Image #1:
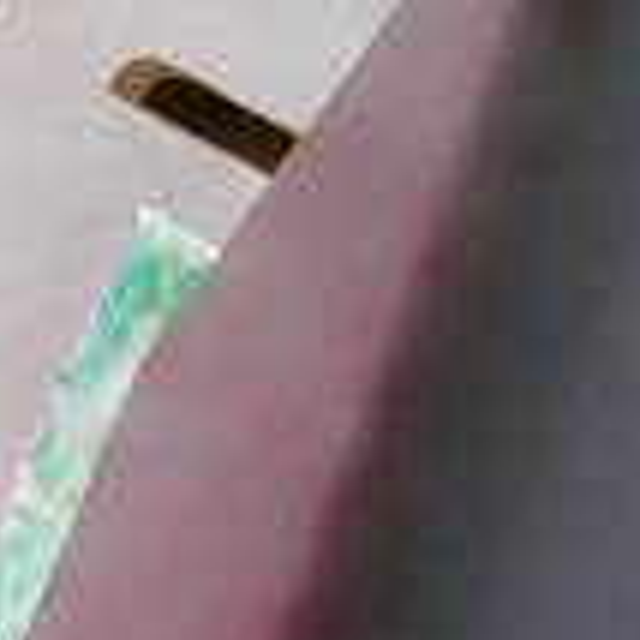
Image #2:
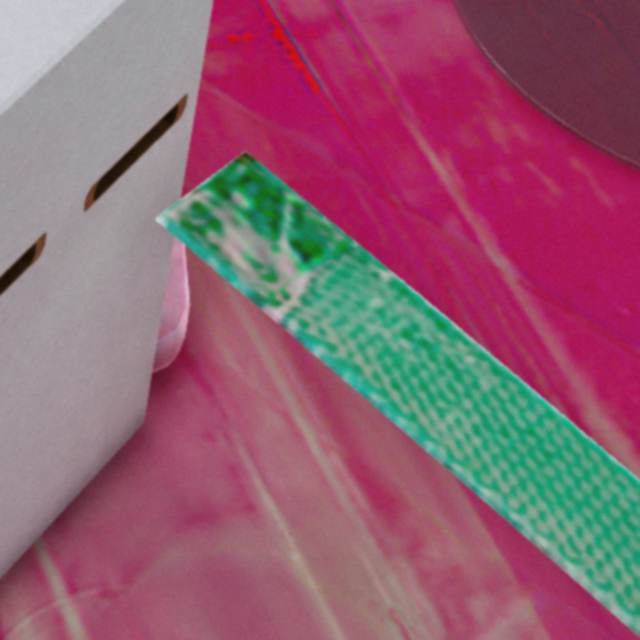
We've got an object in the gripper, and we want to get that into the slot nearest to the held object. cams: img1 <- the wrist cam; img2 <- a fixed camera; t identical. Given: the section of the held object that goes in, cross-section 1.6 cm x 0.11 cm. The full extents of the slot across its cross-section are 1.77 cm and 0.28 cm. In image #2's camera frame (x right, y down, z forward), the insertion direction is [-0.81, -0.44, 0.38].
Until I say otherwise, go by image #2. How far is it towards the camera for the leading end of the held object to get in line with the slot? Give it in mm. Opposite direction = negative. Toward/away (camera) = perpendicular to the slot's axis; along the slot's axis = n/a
0.0

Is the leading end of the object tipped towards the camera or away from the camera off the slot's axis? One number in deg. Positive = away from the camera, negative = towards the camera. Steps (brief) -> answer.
If it were straight, the object would be seen about 72° from end-on
It's seen about 75° from end-on
Its rear end leans 75 - 72 = 3° away from the camera, so its leading end points towards the camera
Final answer: -3
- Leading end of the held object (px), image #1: [259, 287]
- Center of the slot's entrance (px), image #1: [289, 158]
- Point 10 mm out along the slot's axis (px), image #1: [255, 306]
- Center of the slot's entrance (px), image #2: [136, 151]
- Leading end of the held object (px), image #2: [201, 184]
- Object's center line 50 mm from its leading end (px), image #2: [536, 484]
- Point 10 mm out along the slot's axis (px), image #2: [211, 189]
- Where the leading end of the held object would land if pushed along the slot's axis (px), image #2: [136, 151]
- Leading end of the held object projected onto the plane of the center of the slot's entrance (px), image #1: [289, 158]
